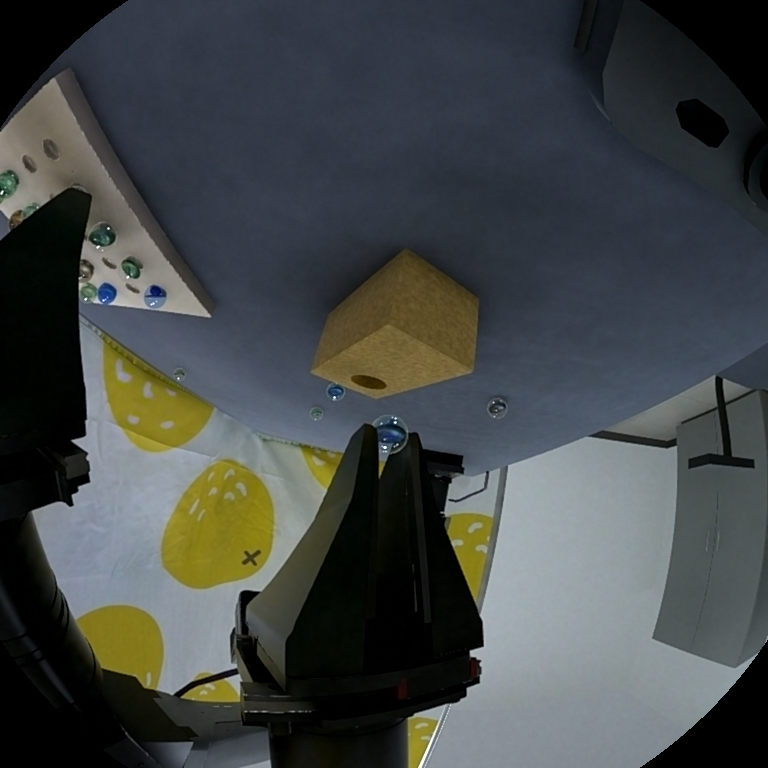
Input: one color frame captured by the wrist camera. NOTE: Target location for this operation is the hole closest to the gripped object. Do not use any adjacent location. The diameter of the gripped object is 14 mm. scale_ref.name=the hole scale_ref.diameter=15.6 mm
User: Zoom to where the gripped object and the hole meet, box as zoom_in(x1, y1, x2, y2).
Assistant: zoom_in(310, 330, 480, 500)
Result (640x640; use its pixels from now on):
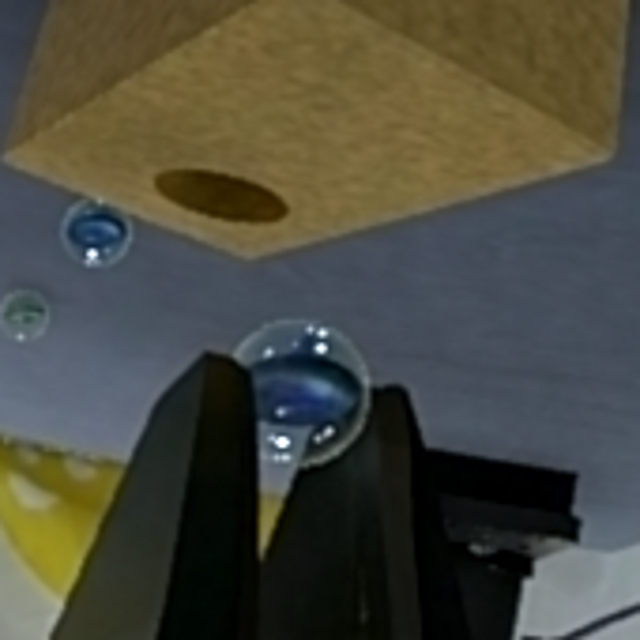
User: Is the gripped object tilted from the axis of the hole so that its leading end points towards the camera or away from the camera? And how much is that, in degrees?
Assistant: Away, 24°
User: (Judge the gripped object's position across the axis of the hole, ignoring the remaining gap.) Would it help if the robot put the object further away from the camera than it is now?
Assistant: Yes
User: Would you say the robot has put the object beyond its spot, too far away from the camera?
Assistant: No
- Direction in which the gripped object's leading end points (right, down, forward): [0.00, -0.73, 0.68]
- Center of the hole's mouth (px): (221, 197)
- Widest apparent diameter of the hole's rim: 139 px
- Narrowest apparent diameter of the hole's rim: 46 px
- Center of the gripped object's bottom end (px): (296, 334)
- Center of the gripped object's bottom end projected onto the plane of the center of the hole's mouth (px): (325, 188)
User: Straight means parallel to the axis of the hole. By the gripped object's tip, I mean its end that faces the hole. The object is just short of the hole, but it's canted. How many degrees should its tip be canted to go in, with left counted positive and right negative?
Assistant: -8°
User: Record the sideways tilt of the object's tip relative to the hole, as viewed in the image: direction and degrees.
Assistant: Left, 8°
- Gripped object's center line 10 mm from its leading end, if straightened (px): (276, 431)
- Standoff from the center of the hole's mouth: 16 mm
